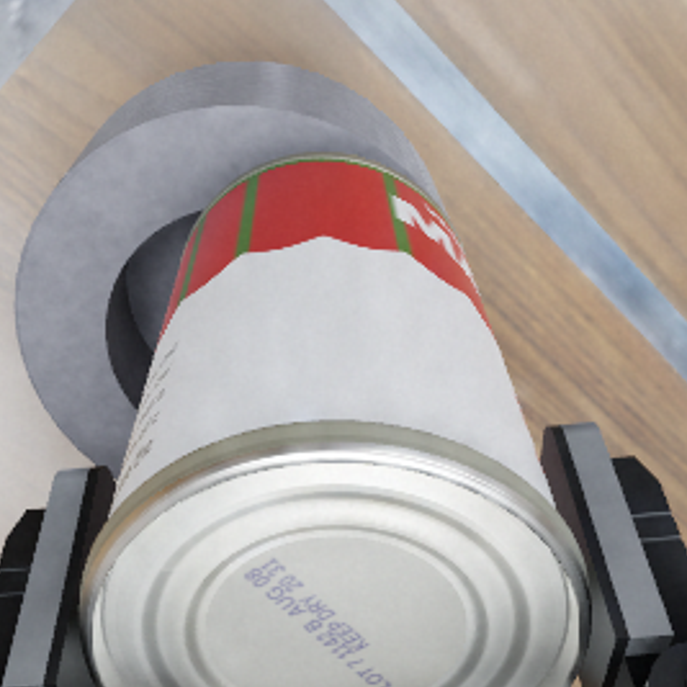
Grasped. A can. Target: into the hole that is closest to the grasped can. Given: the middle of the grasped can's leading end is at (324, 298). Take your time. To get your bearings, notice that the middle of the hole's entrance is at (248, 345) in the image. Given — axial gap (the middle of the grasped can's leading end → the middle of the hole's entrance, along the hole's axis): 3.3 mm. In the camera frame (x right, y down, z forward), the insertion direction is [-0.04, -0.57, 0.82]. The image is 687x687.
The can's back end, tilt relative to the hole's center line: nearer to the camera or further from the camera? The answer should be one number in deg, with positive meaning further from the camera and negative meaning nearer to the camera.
2
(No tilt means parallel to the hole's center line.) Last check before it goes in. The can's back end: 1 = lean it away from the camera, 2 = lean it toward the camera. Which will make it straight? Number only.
2
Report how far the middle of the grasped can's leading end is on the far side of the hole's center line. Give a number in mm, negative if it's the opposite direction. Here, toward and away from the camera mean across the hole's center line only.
-14.3
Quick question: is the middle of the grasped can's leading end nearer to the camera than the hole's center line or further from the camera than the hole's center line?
nearer
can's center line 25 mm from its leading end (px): (326, 354)
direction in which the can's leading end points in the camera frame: [-0.03, -0.59, 0.81]
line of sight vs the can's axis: 27 deg
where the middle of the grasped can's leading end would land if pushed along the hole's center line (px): (324, 292)
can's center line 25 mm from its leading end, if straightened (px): (327, 351)
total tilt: 2 deg
